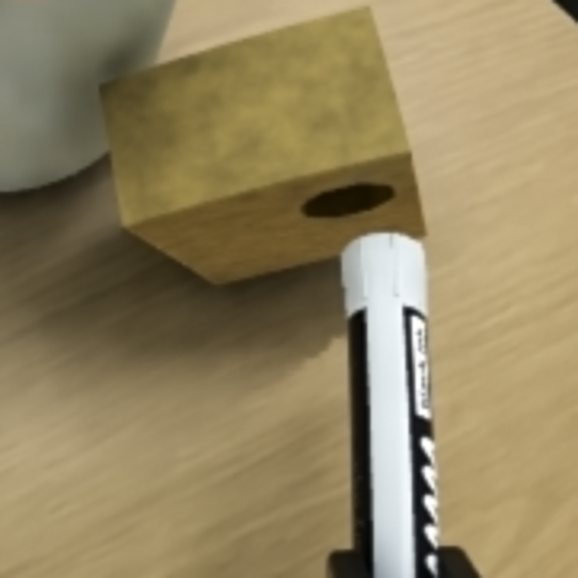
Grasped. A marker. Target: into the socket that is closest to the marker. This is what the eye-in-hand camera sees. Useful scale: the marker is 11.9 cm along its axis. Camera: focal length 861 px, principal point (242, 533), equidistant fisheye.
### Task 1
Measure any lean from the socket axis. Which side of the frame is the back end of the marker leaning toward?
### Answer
Left

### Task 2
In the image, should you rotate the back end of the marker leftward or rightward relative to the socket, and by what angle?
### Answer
Rightward, 8°

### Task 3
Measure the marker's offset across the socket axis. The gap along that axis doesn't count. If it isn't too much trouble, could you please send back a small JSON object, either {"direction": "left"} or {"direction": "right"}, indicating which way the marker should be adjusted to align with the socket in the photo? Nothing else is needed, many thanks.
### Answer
{"direction": "left"}

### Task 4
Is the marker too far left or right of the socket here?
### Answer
right

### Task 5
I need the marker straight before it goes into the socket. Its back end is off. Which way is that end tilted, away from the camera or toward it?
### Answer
Toward the camera.
